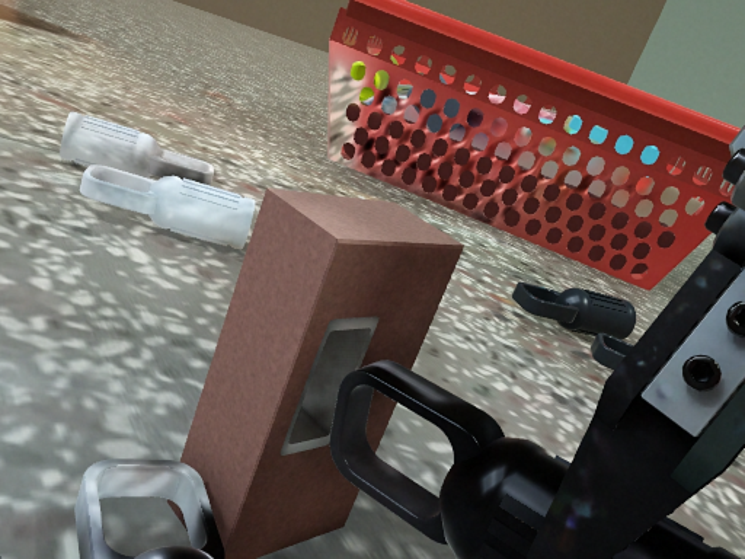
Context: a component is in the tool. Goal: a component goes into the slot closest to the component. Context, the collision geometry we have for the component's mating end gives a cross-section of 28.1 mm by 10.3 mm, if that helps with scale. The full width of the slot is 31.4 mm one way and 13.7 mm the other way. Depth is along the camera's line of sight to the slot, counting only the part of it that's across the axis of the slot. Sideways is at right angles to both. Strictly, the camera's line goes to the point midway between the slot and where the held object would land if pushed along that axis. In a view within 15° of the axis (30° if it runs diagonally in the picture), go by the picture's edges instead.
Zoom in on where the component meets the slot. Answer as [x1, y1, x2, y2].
[190, 139, 610, 559]
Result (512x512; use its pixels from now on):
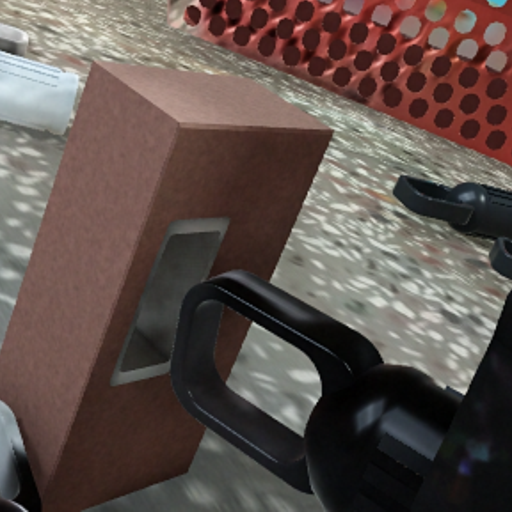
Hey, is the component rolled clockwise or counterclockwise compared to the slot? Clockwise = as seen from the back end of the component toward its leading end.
Counterclockwise
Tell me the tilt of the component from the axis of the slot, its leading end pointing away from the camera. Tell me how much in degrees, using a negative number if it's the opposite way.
-1
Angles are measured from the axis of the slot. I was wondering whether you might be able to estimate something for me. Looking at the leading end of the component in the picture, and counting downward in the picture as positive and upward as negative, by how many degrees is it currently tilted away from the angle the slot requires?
+9°
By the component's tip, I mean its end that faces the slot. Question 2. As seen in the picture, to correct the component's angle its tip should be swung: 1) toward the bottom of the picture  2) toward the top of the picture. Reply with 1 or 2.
2
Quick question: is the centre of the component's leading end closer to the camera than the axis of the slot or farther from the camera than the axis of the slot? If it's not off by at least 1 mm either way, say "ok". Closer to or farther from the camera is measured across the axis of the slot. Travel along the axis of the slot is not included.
ok
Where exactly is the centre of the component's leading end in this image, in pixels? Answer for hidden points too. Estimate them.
(191, 326)
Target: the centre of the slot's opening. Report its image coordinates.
(169, 302)
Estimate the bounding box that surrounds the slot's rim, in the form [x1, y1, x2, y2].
[117, 230, 221, 373]
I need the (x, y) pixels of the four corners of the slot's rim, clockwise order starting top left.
(169, 234), (221, 230), (169, 362), (117, 373)
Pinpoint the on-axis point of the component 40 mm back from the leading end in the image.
(371, 441)
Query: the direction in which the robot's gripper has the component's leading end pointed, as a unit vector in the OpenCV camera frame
[-0.74, -0.36, 0.56]
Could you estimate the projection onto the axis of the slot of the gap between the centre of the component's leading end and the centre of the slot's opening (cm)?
0.76 cm
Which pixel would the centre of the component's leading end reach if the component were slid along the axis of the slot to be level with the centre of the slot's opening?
(167, 303)
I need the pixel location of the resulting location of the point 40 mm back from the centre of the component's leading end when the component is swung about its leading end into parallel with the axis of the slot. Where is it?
(347, 472)
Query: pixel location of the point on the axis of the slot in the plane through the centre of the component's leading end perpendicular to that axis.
(193, 325)
